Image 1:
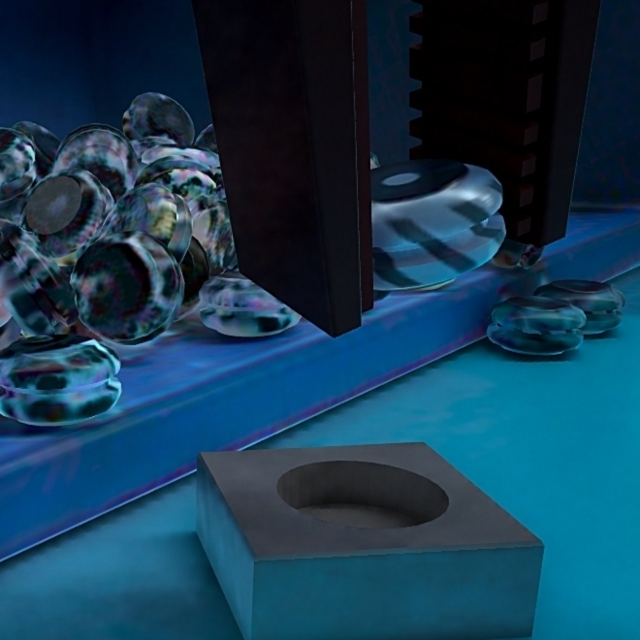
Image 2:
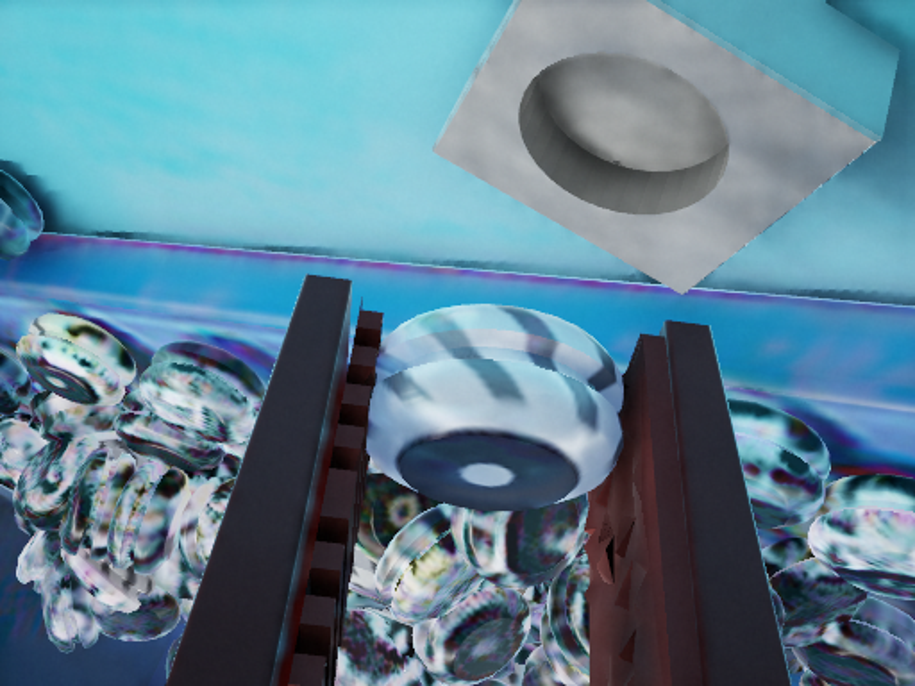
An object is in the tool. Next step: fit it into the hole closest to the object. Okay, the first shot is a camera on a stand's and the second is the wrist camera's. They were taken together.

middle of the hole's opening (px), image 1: (360, 491)
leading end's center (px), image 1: (411, 267)
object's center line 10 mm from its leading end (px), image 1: (402, 193)
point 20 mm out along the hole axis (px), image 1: (370, 356)
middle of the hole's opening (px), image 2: (620, 140)
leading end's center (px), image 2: (497, 354)
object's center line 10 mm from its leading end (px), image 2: (488, 454)
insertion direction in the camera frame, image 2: [0.35, -0.79, 0.50]
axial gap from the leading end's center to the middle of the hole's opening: 32.3 mm
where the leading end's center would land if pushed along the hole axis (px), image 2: (598, 112)
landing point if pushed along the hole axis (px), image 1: (392, 495)

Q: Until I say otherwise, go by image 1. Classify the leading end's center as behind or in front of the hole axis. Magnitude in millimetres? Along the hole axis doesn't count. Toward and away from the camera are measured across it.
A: in front, 0.2 mm

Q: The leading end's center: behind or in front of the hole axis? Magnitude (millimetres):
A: in front, 0.2 mm

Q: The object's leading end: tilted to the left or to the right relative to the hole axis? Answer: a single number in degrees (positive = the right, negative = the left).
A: 11

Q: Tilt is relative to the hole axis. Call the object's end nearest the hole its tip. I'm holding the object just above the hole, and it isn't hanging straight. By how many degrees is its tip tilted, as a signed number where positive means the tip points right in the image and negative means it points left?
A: 11°

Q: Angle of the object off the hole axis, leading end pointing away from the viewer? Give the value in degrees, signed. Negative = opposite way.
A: 11

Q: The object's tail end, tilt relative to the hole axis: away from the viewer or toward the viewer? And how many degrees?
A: toward, 11°

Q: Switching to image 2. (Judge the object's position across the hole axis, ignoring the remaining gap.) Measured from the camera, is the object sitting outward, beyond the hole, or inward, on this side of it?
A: Inward

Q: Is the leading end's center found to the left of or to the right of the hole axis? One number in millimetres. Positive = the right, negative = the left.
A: -3.3

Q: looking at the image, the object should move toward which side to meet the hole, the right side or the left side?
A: the right side
